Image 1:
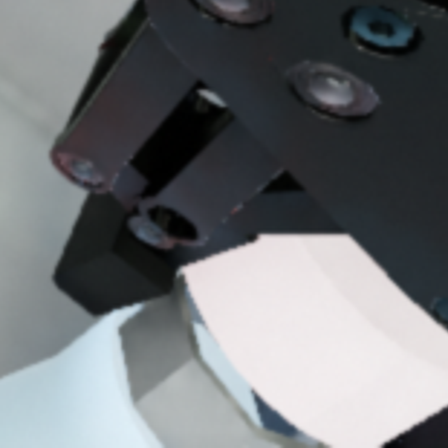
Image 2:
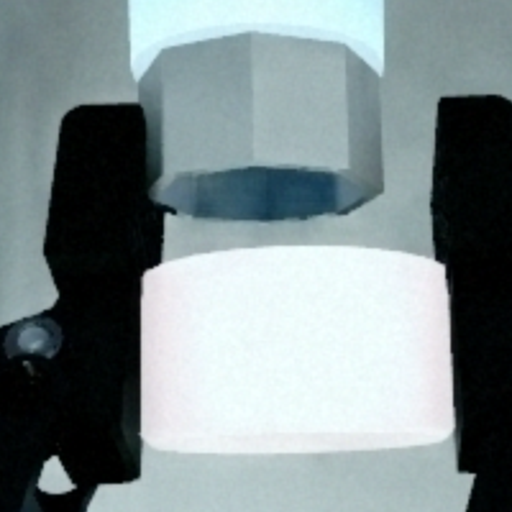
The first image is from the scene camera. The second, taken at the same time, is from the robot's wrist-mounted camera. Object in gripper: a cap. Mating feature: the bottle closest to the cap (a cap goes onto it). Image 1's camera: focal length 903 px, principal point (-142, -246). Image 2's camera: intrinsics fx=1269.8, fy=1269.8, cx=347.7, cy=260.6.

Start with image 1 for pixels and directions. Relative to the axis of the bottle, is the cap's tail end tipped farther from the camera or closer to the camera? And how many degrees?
0°
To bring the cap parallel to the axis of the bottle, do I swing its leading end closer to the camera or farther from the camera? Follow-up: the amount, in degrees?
0°
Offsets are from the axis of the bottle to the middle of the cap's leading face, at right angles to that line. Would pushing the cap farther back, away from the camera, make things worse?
No
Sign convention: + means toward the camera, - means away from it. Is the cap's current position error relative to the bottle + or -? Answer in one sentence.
The error is +.
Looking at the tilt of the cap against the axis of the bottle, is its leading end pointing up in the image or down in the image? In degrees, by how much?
0°
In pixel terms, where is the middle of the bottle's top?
(258, 346)
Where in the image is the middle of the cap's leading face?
(282, 305)
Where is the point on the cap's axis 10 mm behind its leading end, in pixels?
(339, 263)
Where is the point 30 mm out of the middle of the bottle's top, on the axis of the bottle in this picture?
(430, 218)
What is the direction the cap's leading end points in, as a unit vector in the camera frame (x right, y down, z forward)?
[-0.45, 0.77, 0.45]
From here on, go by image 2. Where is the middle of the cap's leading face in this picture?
(295, 279)
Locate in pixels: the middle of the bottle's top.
(261, 196)
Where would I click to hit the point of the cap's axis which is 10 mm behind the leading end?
(297, 381)
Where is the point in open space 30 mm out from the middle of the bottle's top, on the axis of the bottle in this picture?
(268, 497)
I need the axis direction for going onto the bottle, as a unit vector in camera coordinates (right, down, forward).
[-0.03, -0.98, 0.21]
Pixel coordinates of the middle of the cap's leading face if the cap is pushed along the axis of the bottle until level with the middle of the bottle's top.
(293, 190)
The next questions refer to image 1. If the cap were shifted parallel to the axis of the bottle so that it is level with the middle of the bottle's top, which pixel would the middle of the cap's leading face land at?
(235, 341)
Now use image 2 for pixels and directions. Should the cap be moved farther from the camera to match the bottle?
Yes
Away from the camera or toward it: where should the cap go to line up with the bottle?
Away from it
